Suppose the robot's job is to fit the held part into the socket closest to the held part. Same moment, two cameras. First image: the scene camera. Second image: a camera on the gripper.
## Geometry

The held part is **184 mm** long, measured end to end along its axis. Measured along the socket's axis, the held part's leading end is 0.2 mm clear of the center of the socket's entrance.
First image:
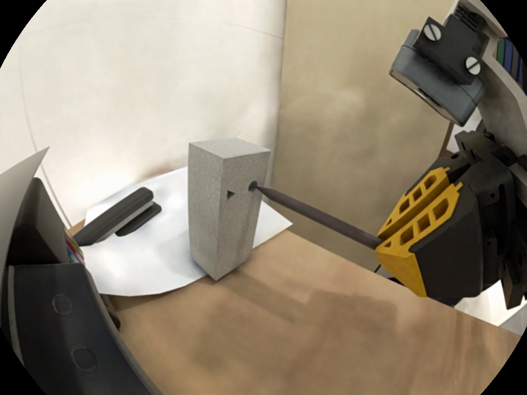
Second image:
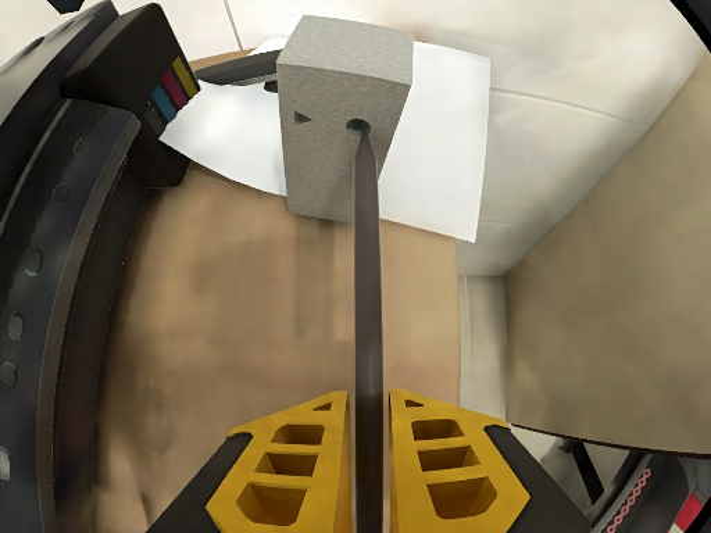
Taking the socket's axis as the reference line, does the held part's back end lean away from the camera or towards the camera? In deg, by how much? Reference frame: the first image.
8 deg away

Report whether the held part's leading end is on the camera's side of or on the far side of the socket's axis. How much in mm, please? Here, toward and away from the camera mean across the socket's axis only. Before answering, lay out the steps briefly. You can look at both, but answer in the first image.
The first image: leading end at (255, 186), socket at (252, 187)
The second image: leading end at (364, 129), socket at (358, 127)
Let g be the gap along the axis, d the offset away from the first image's camera, and s the offset downward in the first image
s ≈ -1.1 mm
In the first image it looks 1.3 mm out along the axis: 0.83 g + 0.56 d = 1.3
In the second image it looks 2.4 mm across the axis (right is positive): 0.85 d - 0.52 s = 2.4
Solving: g = 0.1 mm, d = 2.2 mm
Answer: 2.2 mm to the far side
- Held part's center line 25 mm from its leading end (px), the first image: (285, 200)
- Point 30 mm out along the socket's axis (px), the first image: (287, 205)
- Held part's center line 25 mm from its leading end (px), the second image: (365, 184)
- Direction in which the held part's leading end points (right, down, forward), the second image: [-0.01, -0.96, 0.29]
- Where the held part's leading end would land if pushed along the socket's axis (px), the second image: (364, 129)
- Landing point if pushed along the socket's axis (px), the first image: (255, 186)
